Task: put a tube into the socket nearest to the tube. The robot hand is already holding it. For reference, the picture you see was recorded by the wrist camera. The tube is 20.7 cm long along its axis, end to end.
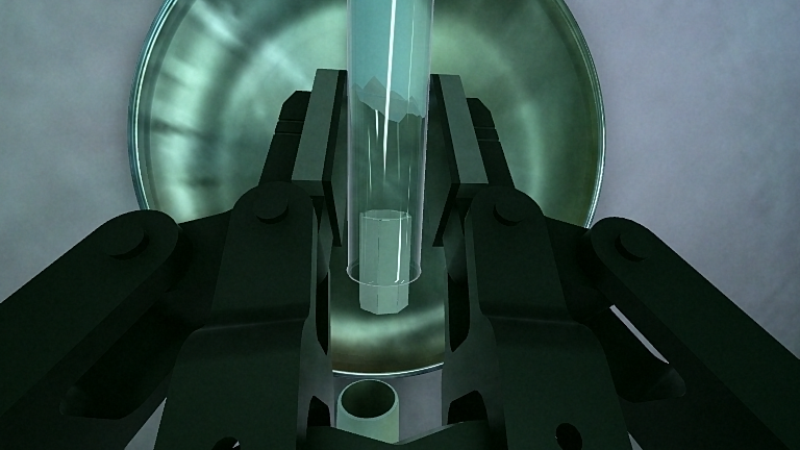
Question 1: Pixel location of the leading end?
(383, 302)
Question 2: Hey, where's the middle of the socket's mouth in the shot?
(368, 397)
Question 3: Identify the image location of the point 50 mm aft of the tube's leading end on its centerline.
(387, 122)
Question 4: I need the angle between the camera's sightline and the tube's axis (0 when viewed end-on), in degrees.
62.6 degrees
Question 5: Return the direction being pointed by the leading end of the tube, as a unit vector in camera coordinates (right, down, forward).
[-0.03, 0.97, 0.24]
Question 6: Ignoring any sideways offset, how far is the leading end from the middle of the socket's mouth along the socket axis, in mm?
29 mm
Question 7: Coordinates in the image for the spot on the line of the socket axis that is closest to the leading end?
(370, 306)
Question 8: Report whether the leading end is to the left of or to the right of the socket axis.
Right
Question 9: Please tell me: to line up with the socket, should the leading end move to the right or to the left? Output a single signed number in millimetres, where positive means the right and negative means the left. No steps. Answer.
-4
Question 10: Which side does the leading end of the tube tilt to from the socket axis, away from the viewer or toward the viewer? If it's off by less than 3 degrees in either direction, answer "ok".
Away
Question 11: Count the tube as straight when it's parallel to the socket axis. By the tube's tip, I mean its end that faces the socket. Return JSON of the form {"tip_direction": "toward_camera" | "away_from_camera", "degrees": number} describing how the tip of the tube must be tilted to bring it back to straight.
{"tip_direction": "toward_camera", "degrees": 3.9}
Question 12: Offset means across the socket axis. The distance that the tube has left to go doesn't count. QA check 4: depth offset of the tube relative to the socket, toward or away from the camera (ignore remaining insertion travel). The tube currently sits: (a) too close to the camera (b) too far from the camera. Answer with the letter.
b
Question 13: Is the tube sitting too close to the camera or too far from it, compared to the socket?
Too far
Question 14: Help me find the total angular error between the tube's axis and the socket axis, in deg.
3.9 degrees
